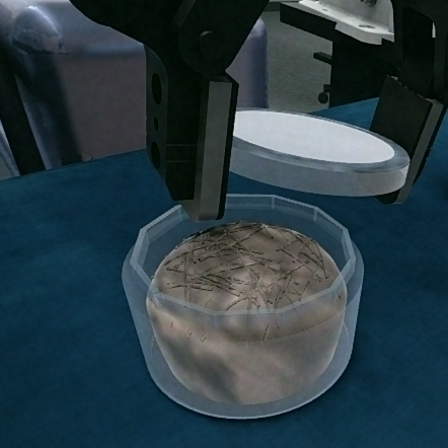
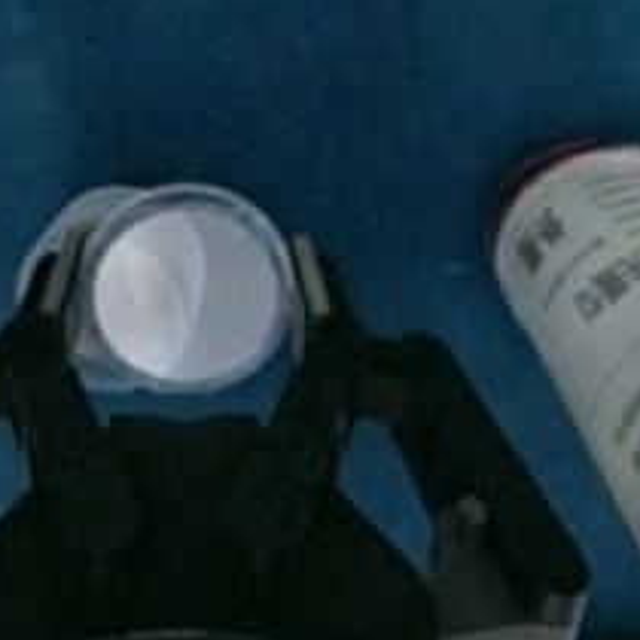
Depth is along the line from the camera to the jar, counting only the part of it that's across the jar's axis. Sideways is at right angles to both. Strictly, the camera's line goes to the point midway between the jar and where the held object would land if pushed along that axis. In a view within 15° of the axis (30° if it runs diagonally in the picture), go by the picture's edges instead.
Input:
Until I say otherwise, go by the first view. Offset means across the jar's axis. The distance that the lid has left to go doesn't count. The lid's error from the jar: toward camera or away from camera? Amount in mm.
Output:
Away from camera, 32.8 mm.
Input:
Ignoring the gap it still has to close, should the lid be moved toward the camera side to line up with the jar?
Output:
Yes
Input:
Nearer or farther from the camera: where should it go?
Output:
nearer
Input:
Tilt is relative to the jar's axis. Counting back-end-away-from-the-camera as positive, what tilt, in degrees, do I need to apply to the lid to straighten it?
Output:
-8.1 degrees
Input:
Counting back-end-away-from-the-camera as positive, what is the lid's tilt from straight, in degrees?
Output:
8.1 degrees
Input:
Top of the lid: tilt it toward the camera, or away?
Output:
Toward
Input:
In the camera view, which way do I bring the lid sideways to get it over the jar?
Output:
To the left
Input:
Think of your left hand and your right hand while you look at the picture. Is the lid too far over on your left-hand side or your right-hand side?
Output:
It's too far over on the right-hand side.
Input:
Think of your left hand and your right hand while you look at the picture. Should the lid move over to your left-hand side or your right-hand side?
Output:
It should move over to the left-hand side.
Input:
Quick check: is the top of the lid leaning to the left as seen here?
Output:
No.
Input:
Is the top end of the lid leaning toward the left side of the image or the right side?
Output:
Right side
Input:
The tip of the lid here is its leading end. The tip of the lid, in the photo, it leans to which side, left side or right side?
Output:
left
